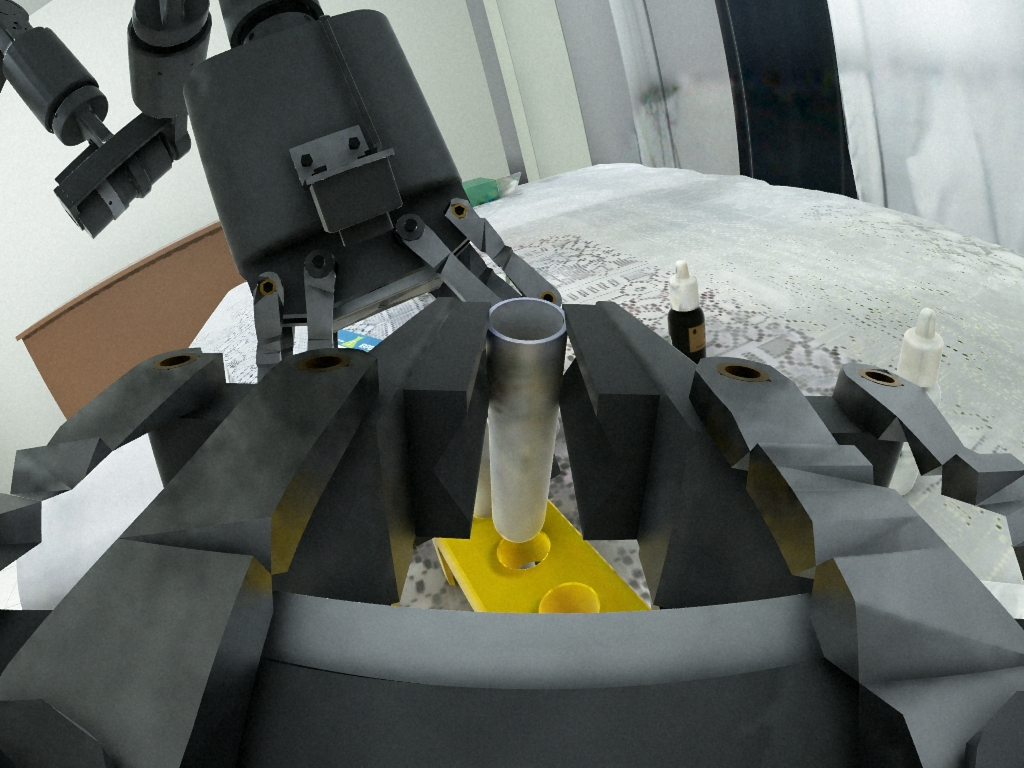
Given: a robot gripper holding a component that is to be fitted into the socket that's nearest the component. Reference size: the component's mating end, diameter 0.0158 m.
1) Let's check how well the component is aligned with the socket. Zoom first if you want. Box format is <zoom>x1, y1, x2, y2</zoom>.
<zoom>330, 330, 630, 630</zoom>
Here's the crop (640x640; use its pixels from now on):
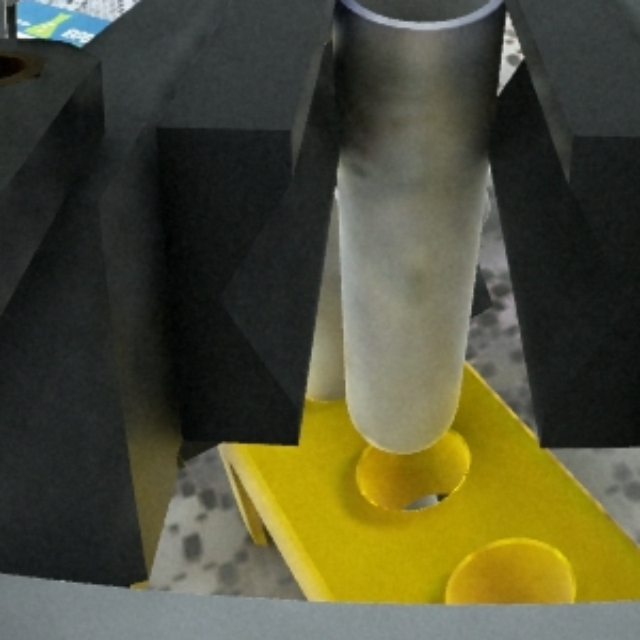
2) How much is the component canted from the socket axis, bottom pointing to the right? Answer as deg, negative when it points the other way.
-11
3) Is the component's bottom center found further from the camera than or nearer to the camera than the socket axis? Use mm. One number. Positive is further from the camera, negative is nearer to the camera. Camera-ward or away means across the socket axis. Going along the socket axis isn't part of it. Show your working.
Bottom at [401, 419], socket at [412, 465]
Gap along the axis ≈ 5.1 mm
Pushed straight in, it lands at [409, 441]
Its miss has a component of 23.5 px further from the camera
Scale that way ≈ 5.02 px/mm
Offset = 23.5 / 5.02 = 4.7 mm
So: +4.7
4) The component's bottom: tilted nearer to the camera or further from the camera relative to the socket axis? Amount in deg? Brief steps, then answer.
If it were straight, the component would be seen about 44° from end-on
It's seen about 32° from end-on
Its tail end leans 44 - 32 = 12° nearer to the camera, so its bottom points further from the camera
So: further, 12 deg
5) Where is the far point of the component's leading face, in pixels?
[391, 383]
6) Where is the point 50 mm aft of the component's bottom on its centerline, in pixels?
[412, 173]
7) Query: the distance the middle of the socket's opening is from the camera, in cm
15.7 cm
